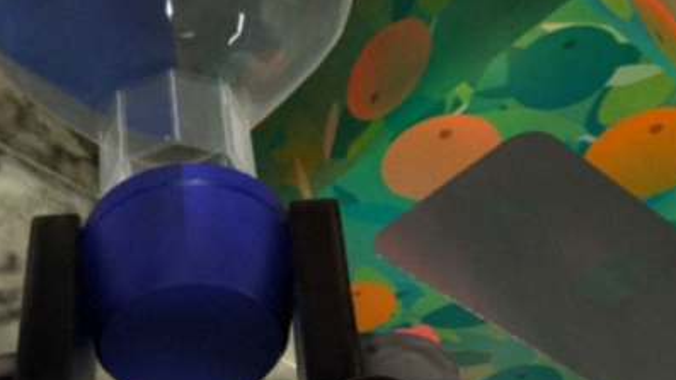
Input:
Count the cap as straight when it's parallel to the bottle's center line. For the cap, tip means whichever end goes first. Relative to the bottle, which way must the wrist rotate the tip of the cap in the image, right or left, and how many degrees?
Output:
Left, 1.6 degrees
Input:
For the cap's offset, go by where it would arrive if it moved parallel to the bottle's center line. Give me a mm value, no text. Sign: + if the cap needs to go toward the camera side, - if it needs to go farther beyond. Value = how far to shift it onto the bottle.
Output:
-10
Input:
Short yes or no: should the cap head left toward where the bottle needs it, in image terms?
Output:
Yes
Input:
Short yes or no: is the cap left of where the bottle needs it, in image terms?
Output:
No
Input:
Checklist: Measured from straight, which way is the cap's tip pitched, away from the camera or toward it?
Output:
The tip is pitched 4.2° away from the camera.
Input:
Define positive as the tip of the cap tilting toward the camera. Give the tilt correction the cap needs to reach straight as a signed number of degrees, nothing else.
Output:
4.2
